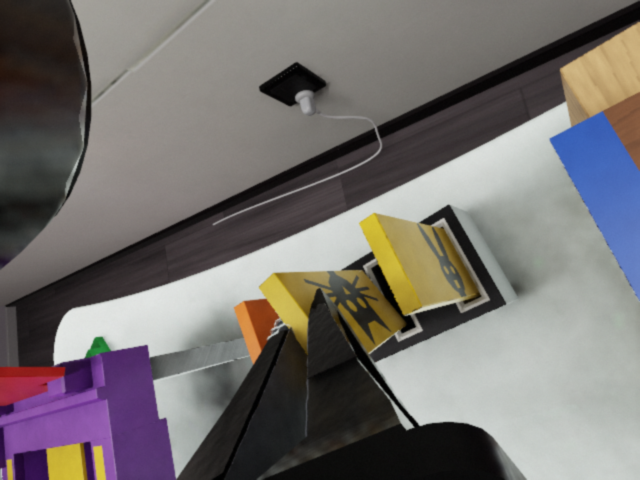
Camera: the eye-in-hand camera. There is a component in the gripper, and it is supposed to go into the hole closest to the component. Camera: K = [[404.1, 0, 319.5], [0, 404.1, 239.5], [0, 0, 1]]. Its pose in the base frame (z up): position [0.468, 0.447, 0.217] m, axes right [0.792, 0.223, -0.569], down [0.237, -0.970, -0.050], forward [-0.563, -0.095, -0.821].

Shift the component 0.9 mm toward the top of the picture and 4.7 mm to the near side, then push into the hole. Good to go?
No. Tilt the component's rear end 2° toward the top of the picture and 13° to the far side, pivoting on its leading end. Twist it 13° clockwise, as seen from its rear end. Then make that move, and push it straight in.
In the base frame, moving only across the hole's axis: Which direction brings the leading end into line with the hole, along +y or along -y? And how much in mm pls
2.9 mm +y
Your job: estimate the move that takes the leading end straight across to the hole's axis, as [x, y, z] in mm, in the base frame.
[3.9, 2.9, 0.0]
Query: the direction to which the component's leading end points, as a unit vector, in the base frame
[-0.21, -0.06, -0.98]
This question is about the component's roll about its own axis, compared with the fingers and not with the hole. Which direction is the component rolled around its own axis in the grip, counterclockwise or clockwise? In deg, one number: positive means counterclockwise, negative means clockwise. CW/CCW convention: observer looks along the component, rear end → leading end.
13
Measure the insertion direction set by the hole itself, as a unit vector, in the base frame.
[0.00, 0.00, -1.00]
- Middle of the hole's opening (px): (391, 296)
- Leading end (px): (378, 300)
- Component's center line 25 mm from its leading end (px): (365, 305)
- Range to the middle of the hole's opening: 20.4 cm
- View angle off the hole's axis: 25°
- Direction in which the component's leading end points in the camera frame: [0.37, 0.06, 0.93]
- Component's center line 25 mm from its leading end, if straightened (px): (353, 304)
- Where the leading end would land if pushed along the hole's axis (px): (383, 299)
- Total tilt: 13°
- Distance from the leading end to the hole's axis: 4.8 mm
